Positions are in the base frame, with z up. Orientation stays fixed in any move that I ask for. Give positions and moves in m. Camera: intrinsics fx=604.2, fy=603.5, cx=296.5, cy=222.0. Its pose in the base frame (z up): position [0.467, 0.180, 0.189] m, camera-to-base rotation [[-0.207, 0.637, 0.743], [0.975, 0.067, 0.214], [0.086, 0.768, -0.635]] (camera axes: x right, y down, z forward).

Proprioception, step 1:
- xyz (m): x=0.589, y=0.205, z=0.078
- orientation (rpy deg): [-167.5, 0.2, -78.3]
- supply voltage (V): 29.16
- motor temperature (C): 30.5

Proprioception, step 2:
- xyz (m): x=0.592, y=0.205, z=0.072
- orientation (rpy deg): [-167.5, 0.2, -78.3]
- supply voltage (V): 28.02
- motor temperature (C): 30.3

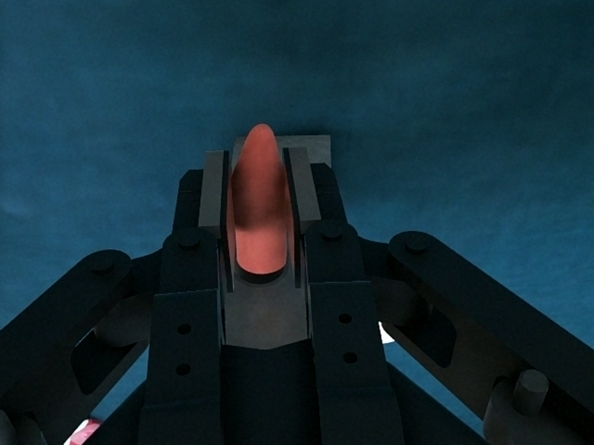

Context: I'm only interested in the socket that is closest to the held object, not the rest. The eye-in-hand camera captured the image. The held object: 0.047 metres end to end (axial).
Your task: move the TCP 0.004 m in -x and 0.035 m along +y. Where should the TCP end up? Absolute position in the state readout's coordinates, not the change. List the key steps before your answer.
Now at x=0.592, y=0.205, z=0.072
Move by x=-0.004, y=0.035, z=0.000
x: 0.592 - 0.004 = 0.588
y: 0.205 + 0.035 = 0.240
z: 0.072 + 0.000 = 0.072
Answer: x=0.588, y=0.240, z=0.072
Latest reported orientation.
[-167.5, 0.2, -78.3]
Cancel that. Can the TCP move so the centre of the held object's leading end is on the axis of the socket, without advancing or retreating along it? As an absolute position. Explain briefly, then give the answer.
Now at x=0.592, y=0.205, z=0.072
Move by x=0.001, y=-0.002, z=-0.012
x: 0.592 + 0.001 = 0.593
y: 0.205 - 0.002 = 0.203
z: 0.072 - 0.012 = 0.060
Answer: x=0.593, y=0.203, z=0.060
